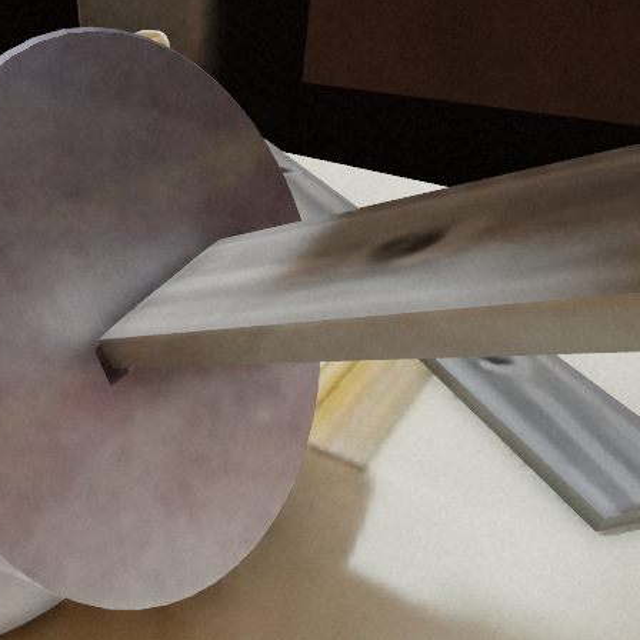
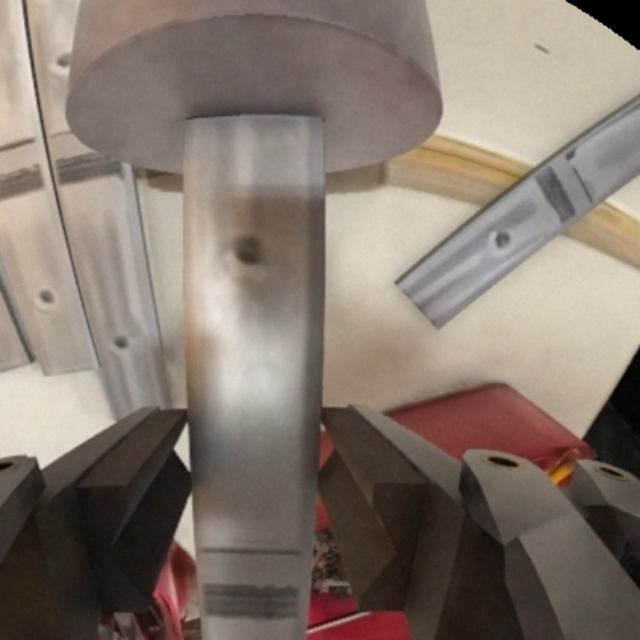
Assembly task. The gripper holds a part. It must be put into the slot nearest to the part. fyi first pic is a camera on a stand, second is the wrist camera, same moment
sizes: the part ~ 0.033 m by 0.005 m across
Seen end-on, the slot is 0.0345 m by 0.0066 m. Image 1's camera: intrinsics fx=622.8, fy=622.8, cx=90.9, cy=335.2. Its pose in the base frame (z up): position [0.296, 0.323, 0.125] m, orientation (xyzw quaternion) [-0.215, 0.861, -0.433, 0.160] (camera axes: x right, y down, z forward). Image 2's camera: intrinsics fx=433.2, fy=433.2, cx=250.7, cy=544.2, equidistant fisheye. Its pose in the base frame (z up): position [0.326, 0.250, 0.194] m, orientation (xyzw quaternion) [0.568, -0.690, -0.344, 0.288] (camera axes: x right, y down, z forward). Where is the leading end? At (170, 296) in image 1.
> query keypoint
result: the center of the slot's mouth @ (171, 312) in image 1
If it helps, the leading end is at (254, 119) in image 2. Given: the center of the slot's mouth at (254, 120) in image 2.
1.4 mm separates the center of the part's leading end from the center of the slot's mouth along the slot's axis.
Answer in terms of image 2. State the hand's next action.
Twist the part 3 degrees clockwise, as seen from its tail end. Move the part 2.7 mm away from the viewer. Then guide it straight in.
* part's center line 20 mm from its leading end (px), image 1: (280, 280)
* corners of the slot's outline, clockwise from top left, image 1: (92, 347), (221, 251), (234, 284), (111, 387)
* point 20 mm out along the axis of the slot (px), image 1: (279, 298)
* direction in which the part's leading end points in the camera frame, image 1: [-0.63, 0.06, 0.77]
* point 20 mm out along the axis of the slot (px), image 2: (255, 185)
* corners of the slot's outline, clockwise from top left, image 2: (182, 117), (326, 117), (322, 128), (185, 128)
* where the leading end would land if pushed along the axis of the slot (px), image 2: (253, 115)
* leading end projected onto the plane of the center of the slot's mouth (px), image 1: (164, 297)
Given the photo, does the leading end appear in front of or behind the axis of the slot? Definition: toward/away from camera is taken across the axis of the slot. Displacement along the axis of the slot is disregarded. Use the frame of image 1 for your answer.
in front
